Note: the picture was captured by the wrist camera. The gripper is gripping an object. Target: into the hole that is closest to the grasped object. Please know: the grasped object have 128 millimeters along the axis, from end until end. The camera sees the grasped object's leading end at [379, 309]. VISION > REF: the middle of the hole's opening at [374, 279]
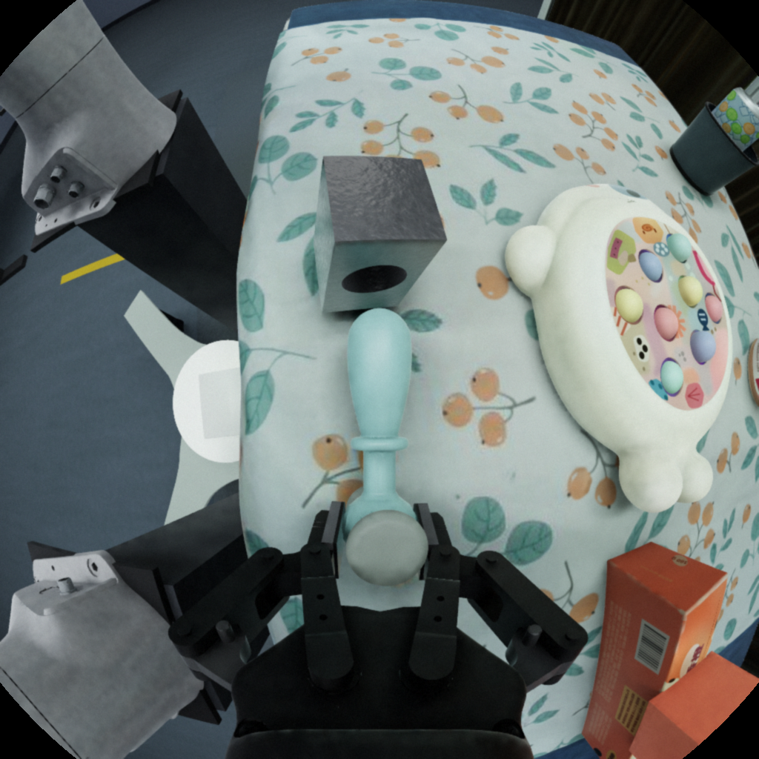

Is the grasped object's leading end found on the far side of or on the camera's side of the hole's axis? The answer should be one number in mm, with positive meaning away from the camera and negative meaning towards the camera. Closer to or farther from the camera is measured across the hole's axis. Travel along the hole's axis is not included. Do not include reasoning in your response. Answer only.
8.7
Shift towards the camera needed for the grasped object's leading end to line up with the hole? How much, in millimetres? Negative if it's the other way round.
8.7
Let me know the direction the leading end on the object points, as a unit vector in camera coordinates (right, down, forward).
[0.01, -0.99, 0.13]
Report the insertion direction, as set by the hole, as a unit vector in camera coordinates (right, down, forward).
[-0.17, -0.98, 0.13]
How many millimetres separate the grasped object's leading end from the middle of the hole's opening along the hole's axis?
13.1 mm
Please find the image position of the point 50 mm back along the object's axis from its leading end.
[379, 407]
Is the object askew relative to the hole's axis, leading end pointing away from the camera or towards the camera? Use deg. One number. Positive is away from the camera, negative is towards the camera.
1
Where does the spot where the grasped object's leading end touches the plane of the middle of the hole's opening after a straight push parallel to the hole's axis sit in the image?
[375, 286]
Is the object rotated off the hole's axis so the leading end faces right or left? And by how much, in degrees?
Right, 10°
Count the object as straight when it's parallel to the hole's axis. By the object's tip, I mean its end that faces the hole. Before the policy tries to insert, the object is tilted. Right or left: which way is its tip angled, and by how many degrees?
Right, 10 degrees
